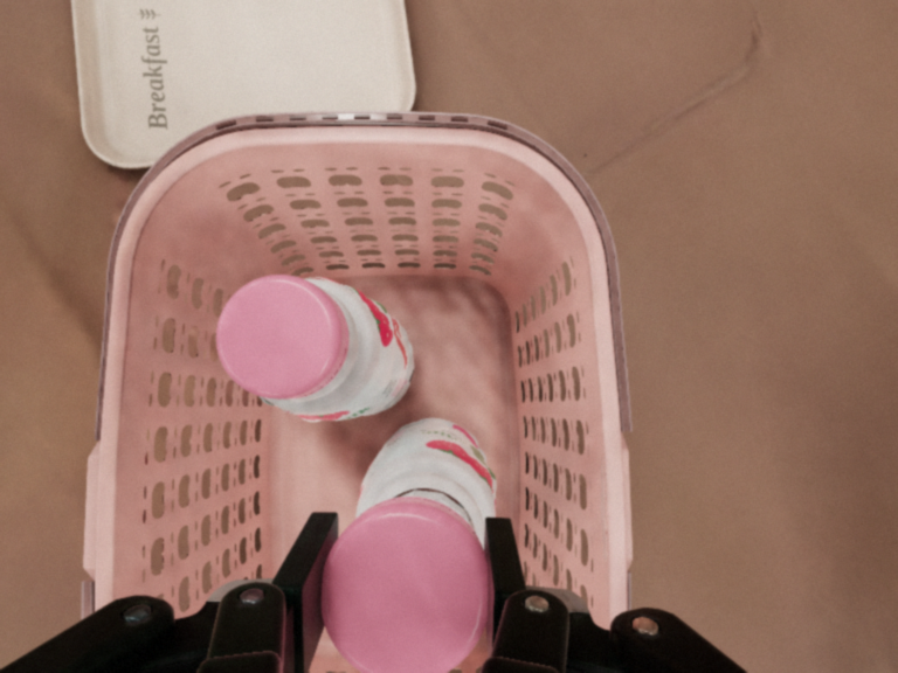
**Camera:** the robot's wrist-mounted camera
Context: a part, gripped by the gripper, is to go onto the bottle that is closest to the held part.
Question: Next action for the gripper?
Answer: Tilt the part's back end 4.4° toward the bottom of the picture, pivoting on its leading end. Shift the part 1.9 mm to the right and 2.5 mm toward the bottom of the picture. Then slide it straight on.
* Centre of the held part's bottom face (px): (409, 577)
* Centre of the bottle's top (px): (421, 553)
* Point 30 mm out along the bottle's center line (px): (417, 585)
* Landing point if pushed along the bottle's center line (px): (415, 545)
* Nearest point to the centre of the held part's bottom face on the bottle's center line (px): (416, 587)
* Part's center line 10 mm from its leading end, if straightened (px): (406, 590)
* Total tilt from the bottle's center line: 4.4°
